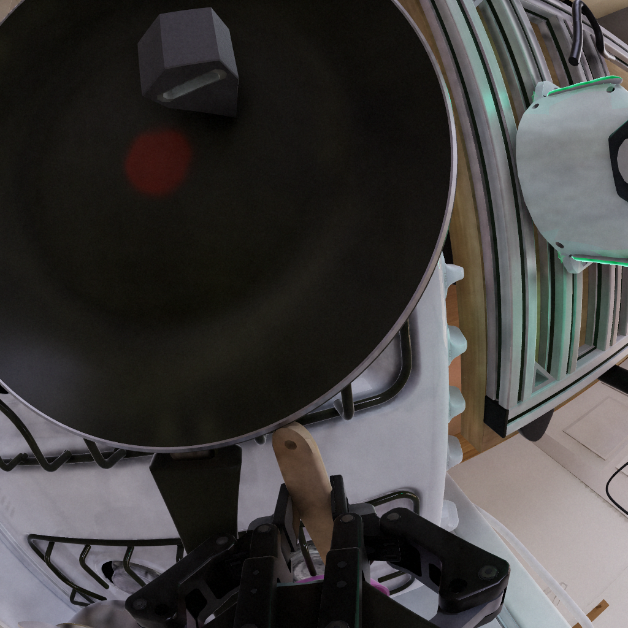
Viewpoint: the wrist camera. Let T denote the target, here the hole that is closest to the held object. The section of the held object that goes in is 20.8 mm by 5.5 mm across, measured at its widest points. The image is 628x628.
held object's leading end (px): [286, 424]
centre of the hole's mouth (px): [190, 86]
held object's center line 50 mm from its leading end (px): [312, 497]
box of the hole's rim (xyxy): [163, 72, 219, 99]
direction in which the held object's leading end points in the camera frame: [-0.22, -0.94, -0.27]
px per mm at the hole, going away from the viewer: 1.2
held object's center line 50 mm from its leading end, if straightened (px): [311, 497]
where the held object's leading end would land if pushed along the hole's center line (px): [204, 90]

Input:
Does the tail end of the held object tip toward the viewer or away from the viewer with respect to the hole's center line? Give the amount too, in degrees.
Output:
away, 0.1°

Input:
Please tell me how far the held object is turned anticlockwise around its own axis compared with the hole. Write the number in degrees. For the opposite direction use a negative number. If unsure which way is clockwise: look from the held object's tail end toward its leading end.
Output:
9.6

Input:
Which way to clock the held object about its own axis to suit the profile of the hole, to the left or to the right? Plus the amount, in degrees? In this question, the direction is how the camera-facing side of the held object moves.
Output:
right, 9.6°

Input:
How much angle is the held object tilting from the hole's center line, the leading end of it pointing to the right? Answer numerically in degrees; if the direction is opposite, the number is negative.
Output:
-0.6

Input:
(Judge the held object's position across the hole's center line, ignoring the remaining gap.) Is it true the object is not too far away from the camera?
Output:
No

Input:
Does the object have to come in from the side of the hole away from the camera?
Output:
Yes
